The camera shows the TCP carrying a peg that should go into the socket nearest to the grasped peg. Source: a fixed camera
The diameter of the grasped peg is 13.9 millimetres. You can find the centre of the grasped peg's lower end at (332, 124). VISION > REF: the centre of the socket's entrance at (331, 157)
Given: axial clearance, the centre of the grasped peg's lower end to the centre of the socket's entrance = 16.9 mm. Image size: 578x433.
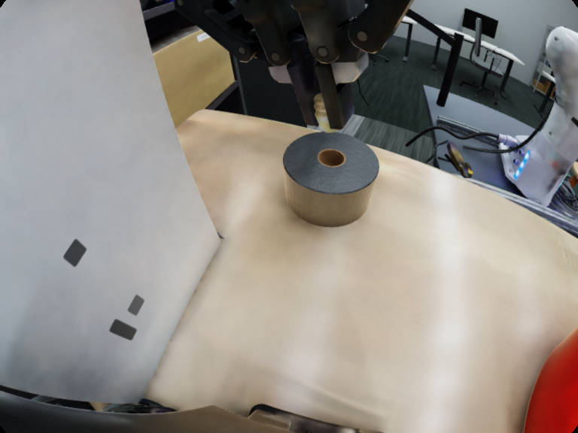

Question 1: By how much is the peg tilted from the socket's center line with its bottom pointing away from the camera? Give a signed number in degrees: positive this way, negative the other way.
13
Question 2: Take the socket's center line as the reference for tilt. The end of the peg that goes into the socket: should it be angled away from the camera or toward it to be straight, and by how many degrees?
Toward the camera, 13°
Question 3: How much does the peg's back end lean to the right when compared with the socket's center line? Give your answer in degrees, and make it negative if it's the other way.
-18
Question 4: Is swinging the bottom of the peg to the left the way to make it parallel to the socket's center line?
Yes
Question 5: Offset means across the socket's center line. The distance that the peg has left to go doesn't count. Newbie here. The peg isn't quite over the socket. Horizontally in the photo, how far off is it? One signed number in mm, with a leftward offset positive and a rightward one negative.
+1 mm
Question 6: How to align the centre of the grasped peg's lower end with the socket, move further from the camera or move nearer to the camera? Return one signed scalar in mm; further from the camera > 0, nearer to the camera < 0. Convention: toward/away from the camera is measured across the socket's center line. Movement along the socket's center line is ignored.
-9
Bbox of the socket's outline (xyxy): [319, 149, 344, 165]
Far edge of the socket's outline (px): (332, 150)
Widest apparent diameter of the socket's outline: 25 px
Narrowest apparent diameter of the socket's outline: 16 px
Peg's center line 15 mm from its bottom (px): (324, 105)
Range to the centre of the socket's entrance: 14.5 cm
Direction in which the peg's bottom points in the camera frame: [0.38, 0.42, 0.82]
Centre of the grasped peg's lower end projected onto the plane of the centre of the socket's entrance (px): (330, 148)
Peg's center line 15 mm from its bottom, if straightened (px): (333, 101)
